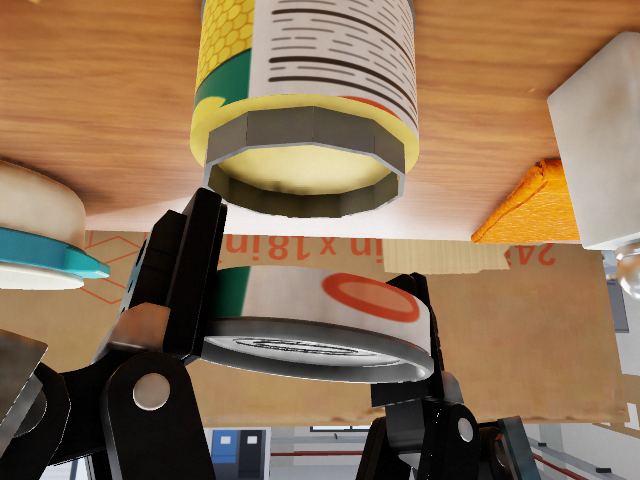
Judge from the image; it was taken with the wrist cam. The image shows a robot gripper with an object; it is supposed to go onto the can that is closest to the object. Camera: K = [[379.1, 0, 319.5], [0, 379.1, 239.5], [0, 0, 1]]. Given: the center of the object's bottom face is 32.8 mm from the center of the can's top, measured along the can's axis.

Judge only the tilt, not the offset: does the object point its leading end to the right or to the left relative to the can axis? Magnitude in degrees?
Right, 5.4°
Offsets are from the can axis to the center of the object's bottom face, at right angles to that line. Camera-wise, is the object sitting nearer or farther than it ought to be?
farther
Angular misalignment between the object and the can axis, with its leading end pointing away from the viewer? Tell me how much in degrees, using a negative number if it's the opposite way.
12.2
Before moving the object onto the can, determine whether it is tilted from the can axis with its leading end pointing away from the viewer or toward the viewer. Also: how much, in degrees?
Away, 12.2°
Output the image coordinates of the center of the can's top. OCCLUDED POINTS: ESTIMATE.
(304, 190)
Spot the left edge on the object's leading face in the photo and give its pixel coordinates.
(193, 298)
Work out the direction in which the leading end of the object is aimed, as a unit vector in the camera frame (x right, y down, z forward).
[0.10, -0.89, 0.44]
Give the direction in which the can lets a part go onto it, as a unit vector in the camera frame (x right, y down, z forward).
[0.02, -0.97, 0.24]
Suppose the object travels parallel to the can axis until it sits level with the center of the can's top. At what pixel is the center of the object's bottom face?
(311, 196)
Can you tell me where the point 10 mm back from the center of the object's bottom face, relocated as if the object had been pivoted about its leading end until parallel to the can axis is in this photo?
(308, 349)
